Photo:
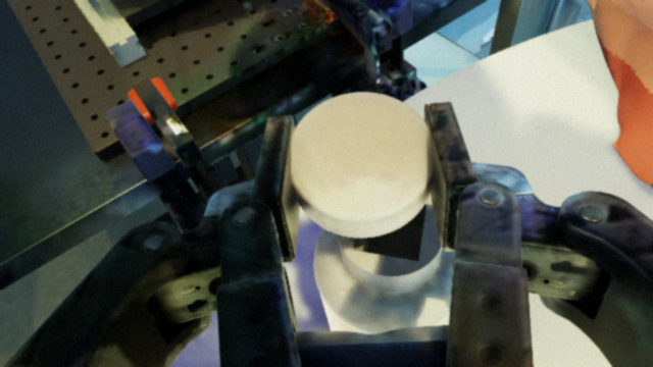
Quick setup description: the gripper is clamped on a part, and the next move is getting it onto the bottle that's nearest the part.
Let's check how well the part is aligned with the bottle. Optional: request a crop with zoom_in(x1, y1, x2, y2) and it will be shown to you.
zoom_in(240, 87, 520, 367)
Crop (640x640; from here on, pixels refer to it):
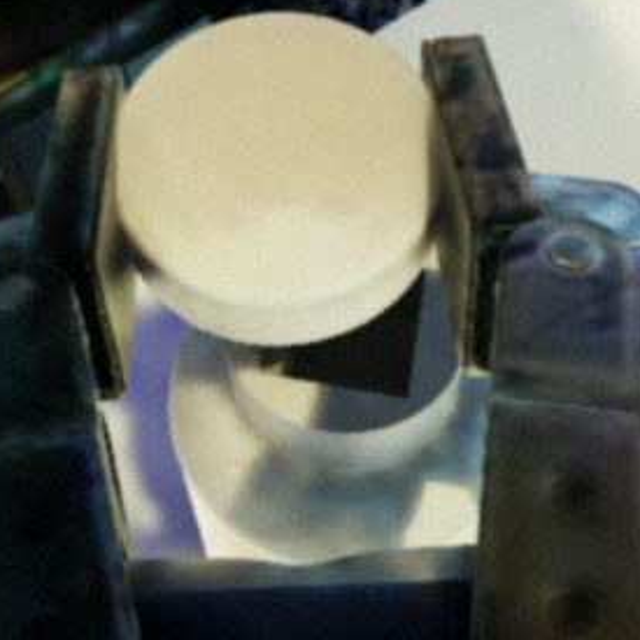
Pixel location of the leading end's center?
(278, 196)
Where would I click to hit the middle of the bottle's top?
(343, 319)
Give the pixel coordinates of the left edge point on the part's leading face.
(120, 200)
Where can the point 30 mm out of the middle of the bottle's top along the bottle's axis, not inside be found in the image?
(346, 201)
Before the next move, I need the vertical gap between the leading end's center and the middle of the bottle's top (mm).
27
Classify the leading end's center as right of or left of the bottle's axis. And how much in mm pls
8 mm left
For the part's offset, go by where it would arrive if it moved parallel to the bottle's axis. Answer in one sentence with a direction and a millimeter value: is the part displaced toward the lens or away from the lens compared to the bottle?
It is displaced 3 mm away from the lens.
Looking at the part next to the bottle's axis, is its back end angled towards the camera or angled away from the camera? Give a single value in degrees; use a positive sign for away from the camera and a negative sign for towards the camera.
-7
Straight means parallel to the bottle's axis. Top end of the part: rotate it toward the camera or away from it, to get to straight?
Away
